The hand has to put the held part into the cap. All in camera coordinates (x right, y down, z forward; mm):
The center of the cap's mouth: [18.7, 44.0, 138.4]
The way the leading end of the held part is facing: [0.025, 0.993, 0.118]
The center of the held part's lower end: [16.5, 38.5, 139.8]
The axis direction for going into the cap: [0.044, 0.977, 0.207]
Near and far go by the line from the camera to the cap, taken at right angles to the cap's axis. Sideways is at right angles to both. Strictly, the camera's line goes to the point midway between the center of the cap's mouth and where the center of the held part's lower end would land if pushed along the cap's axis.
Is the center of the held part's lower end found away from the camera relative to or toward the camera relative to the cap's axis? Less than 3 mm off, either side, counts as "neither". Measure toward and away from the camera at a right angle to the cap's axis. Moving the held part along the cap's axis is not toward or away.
neither
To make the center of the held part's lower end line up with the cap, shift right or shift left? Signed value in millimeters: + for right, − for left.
2.2
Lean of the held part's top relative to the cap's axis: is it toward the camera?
no
